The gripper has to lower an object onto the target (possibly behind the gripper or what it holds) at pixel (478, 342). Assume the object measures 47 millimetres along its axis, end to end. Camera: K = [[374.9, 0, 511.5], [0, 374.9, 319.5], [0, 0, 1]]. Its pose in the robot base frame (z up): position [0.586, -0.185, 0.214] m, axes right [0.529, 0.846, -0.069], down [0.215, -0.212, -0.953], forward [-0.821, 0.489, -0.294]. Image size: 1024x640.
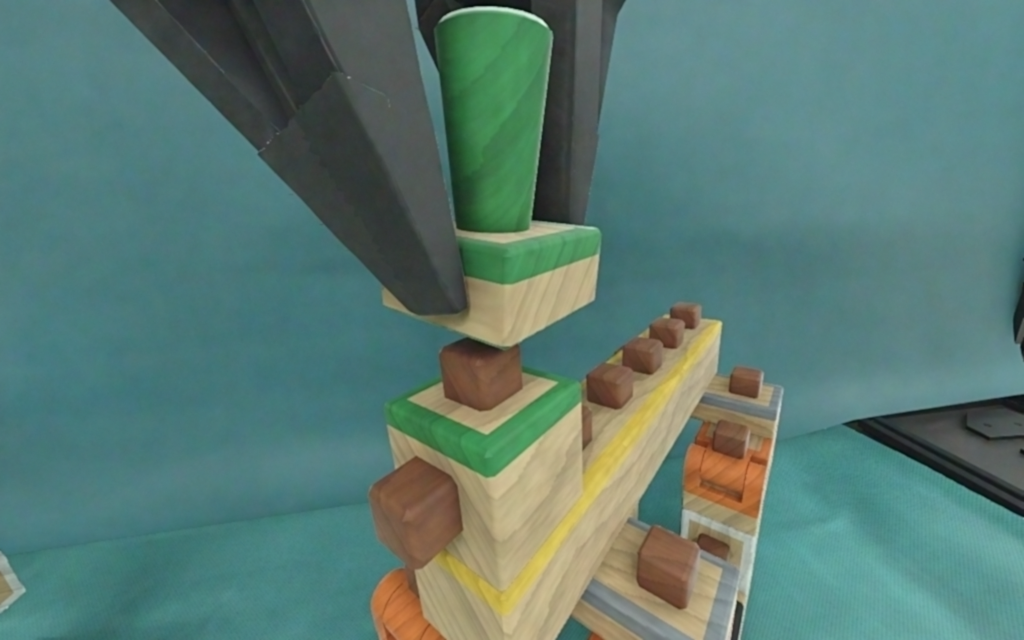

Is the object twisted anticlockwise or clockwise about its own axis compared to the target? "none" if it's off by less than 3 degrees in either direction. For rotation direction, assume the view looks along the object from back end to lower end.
none
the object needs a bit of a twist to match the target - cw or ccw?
cw
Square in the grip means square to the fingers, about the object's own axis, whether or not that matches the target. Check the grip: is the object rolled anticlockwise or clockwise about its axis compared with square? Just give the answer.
anticlockwise
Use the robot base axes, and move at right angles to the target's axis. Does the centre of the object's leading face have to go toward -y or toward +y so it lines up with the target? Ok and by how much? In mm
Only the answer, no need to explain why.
-y, 3.5 mm
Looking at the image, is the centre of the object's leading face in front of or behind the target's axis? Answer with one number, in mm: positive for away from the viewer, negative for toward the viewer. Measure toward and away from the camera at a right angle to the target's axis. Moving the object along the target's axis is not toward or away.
0.6
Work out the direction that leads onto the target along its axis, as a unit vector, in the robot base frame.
[0.00, 0.00, -1.00]
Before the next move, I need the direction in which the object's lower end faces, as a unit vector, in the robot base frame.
[-0.11, -0.04, -0.99]
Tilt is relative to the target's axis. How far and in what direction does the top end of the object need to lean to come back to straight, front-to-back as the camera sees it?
5° away from the camera
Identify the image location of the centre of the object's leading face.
[492, 305]
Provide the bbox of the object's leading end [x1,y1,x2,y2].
[380, 277, 596, 354]
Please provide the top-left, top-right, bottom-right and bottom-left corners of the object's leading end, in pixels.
[380, 308], [484, 277], [596, 303], [506, 354]
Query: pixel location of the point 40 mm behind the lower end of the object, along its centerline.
[493, 79]
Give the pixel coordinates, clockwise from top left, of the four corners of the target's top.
[435, 347], [478, 329], [521, 338], [480, 359]
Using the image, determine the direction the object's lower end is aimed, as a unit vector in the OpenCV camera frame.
[-0.02, 0.93, 0.37]
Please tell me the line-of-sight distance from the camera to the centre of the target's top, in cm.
7.9 cm
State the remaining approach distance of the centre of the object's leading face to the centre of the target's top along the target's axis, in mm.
7.6 mm
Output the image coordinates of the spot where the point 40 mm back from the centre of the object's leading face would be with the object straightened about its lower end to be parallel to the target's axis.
[473, 85]
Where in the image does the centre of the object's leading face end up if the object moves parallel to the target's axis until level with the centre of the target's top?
[495, 340]
